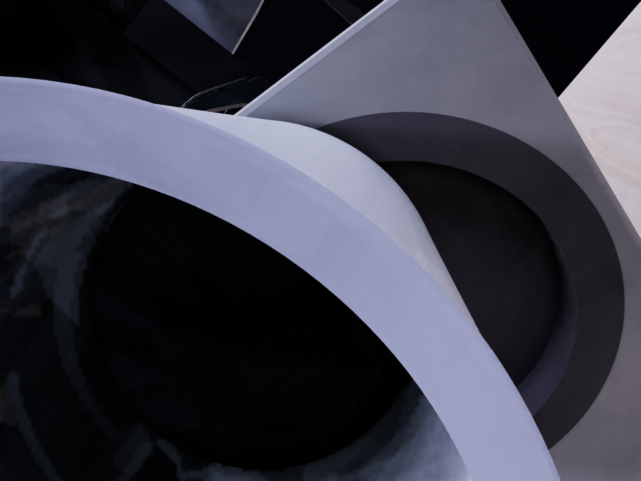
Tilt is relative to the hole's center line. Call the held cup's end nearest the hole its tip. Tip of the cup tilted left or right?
Right
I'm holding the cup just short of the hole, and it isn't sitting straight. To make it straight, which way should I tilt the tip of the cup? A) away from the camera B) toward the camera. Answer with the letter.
B
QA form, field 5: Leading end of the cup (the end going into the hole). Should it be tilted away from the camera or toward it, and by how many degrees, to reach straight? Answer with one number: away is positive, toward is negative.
-12°
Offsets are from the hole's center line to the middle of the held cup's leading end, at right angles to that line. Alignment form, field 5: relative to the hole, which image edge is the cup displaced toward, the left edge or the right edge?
Left edge
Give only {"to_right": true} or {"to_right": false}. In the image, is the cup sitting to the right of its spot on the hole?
{"to_right": false}
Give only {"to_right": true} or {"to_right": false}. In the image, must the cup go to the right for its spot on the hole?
{"to_right": true}
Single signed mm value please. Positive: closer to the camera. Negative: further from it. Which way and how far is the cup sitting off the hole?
9.5
